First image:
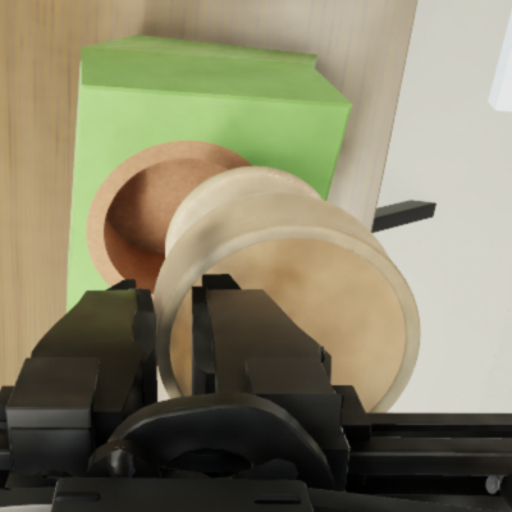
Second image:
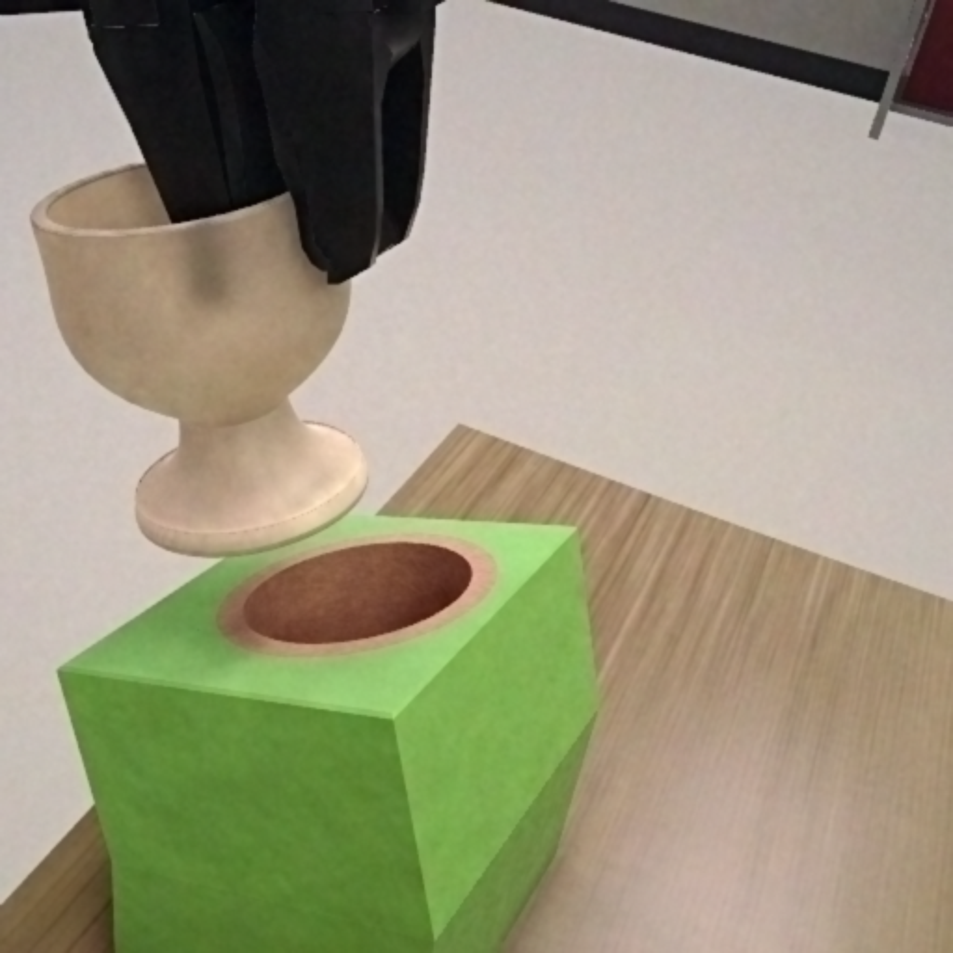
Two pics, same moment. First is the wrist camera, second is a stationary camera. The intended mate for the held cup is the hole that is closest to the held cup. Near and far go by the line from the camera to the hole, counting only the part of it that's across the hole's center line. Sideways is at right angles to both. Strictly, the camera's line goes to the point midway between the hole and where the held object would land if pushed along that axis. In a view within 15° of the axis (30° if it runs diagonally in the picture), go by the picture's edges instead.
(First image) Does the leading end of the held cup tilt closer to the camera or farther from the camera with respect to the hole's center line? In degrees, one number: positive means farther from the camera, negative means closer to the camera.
10
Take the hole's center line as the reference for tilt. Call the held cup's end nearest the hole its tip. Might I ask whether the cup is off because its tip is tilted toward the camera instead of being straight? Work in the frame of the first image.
No
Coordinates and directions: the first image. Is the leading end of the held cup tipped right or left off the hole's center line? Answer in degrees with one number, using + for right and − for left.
2
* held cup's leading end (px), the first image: (249, 248)
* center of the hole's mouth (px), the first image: (180, 231)
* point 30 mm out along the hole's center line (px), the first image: (194, 286)
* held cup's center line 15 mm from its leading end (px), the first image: (256, 269)
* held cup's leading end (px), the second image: (254, 493)
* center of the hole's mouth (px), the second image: (357, 588)
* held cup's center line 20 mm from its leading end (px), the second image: (231, 394)
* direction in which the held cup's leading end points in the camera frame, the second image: [0.11, 0.86, 0.49]
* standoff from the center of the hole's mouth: 21.0 mm
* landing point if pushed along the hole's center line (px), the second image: (276, 598)
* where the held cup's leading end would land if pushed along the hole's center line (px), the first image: (234, 213)
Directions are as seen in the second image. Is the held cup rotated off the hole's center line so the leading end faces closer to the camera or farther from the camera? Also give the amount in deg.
10 degrees farther
